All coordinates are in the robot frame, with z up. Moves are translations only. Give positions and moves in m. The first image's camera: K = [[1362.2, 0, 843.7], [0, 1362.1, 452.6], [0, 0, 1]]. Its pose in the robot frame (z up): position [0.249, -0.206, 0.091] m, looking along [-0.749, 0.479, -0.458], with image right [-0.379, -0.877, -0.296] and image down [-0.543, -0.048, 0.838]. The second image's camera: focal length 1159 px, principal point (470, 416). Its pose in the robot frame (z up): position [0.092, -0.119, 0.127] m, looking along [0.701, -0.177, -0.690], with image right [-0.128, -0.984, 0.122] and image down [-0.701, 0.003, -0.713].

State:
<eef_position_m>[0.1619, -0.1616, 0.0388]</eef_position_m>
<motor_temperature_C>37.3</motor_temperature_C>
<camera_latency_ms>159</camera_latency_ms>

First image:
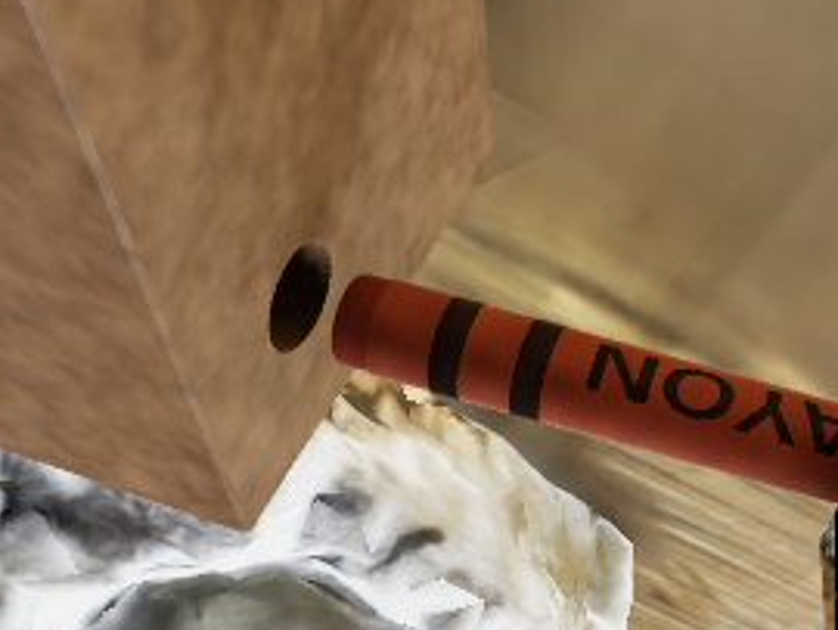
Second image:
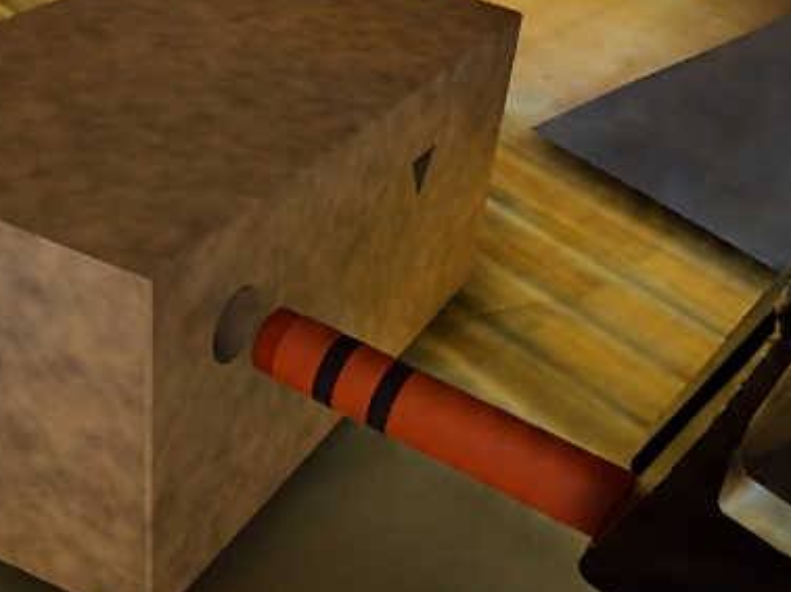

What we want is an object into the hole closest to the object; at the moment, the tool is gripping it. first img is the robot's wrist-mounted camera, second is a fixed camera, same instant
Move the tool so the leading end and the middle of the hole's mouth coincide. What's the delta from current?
[0.0023, 0.0034, -0.0003]
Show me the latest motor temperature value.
37.3 C
